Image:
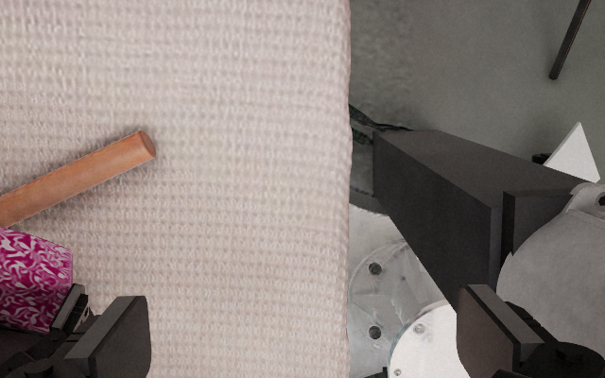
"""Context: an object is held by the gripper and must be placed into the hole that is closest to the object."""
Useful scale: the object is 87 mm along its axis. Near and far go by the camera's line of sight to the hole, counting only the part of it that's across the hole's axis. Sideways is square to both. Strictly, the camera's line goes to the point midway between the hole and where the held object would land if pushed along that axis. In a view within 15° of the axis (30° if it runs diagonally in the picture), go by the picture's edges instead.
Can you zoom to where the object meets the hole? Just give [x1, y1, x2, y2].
[0, 178, 200, 378]
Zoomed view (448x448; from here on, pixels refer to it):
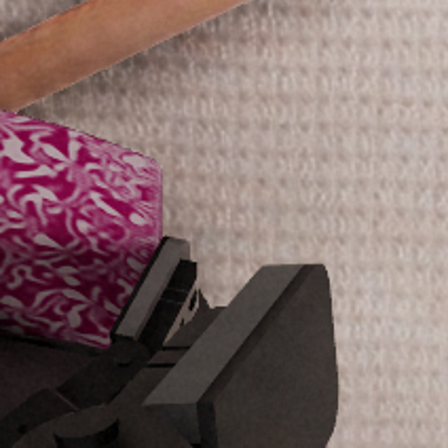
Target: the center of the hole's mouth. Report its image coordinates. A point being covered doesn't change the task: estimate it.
(70, 349)
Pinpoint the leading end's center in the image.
(71, 344)
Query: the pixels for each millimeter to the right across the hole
3.5
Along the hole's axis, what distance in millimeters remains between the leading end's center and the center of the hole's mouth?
2.0 mm
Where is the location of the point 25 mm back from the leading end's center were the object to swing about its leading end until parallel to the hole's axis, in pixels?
(83, 273)
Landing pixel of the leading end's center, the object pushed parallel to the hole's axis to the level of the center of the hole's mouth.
(70, 350)
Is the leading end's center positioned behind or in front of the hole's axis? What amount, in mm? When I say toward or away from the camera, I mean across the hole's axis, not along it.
In front, 0.7 mm
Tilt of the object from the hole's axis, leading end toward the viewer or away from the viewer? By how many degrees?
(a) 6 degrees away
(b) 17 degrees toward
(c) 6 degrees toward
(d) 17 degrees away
d
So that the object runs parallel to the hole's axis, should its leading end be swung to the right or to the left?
Left
